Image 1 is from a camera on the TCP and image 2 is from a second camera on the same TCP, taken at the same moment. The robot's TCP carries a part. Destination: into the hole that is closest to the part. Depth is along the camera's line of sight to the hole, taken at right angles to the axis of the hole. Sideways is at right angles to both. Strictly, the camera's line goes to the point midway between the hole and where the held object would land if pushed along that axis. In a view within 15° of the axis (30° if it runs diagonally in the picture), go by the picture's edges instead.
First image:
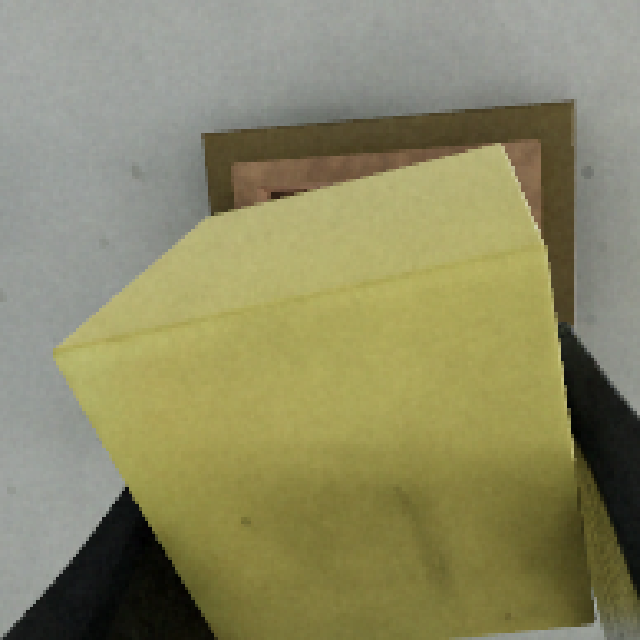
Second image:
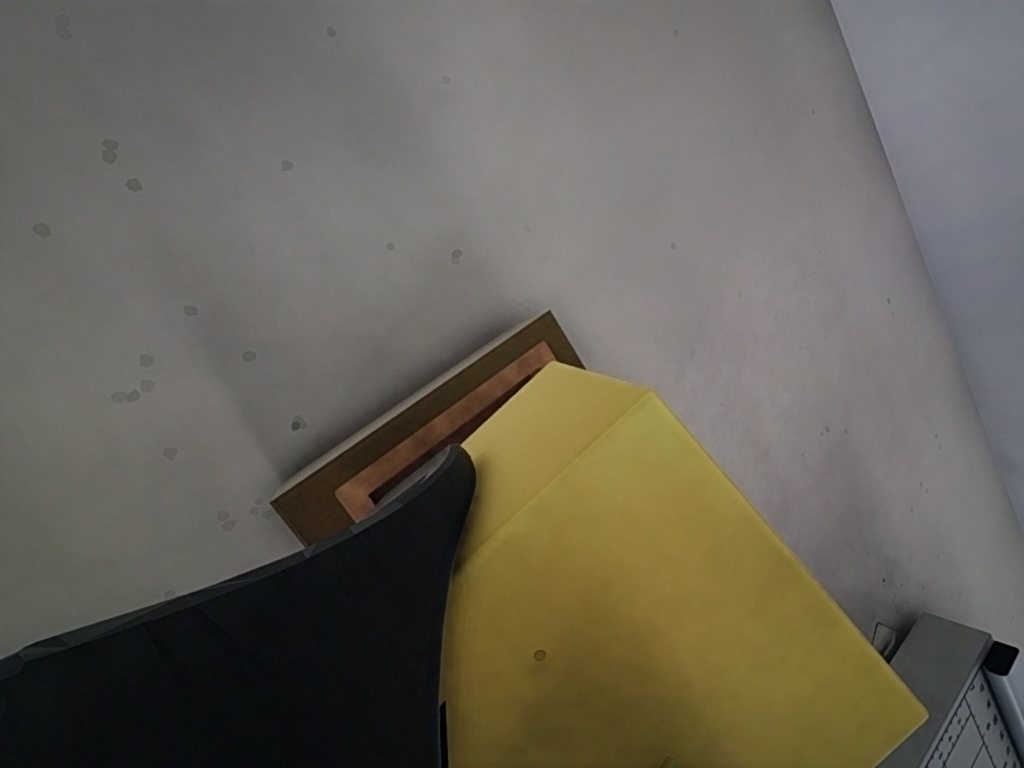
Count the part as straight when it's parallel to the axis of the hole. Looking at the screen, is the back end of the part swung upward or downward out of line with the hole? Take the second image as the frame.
downward
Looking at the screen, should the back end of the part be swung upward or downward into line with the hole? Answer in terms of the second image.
upward
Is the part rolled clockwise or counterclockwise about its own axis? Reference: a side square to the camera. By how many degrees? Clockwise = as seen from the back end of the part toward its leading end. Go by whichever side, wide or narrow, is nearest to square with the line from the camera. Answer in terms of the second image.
counterclockwise, 21 degrees
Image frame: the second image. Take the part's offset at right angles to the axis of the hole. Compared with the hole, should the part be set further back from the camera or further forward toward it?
Further back
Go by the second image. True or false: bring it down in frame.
False
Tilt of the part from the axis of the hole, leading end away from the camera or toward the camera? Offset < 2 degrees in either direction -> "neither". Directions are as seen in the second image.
away
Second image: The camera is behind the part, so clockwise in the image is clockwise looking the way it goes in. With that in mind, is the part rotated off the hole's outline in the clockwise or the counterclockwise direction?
It's rotated off in the counterclockwise direction.
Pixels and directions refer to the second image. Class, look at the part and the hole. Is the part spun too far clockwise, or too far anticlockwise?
anticlockwise
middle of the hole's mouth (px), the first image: [391, 307]
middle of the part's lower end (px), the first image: [384, 319]
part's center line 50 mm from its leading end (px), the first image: [357, 465]
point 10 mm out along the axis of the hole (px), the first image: [387, 311]
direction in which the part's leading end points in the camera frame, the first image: [0.09, -0.51, 0.86]
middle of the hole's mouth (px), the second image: [519, 510]
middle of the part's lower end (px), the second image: [543, 527]
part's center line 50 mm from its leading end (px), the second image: [604, 680]
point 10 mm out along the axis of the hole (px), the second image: [533, 518]
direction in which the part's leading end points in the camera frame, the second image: [-0.10, -0.11, 0.99]
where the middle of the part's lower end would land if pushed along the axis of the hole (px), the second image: [515, 512]
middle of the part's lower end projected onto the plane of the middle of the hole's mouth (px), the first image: [390, 312]
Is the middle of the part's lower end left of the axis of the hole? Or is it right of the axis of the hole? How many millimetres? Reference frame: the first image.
left, 0.1 mm
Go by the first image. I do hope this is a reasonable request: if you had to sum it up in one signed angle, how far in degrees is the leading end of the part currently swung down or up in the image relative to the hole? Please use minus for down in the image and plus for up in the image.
+20°
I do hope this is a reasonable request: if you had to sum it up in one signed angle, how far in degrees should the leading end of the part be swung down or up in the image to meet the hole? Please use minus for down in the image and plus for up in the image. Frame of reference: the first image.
-20°
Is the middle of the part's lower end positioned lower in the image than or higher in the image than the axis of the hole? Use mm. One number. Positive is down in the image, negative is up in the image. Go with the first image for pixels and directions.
+1.1
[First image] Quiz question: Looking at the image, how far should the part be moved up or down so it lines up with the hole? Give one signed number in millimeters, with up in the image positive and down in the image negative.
+1.1 mm
